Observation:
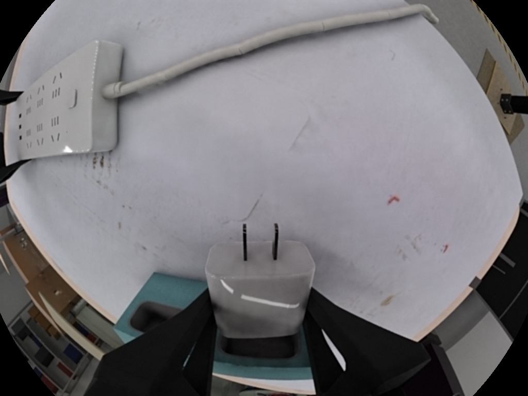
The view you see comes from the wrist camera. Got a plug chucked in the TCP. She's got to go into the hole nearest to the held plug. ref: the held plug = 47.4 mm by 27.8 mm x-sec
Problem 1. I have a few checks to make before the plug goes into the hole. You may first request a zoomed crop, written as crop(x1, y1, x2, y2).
crop(150, 180, 360, 390)
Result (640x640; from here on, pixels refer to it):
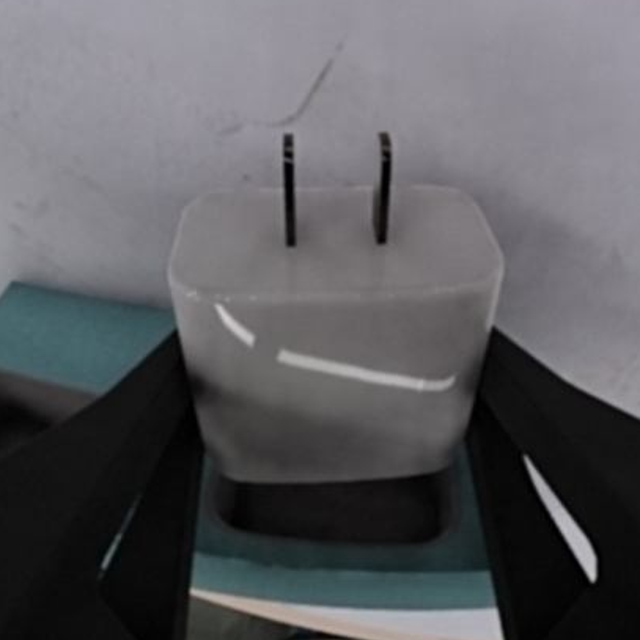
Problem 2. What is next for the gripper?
Roll the plug 9° clockwise, as seen from its rear end. Move the plug 3 mm toward the viewer. Then slide it straight in.
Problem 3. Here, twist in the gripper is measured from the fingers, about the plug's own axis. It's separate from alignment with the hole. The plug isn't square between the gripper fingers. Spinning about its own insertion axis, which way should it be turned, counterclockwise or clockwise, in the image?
clockwise
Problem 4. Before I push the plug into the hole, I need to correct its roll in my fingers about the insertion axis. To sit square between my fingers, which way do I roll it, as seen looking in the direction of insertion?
Clockwise
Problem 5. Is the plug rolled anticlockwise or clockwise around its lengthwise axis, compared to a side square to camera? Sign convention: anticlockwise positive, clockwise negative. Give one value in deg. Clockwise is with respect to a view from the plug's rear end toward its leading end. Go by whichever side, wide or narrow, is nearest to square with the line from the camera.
4
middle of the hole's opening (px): (334, 482)
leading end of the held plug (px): (332, 428)
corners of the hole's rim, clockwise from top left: (234, 419), (447, 433), (453, 544), (205, 526)
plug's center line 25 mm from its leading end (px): (333, 344)
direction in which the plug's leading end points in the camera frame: [-0.02, 0.95, 0.32]
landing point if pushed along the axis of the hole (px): (333, 473)
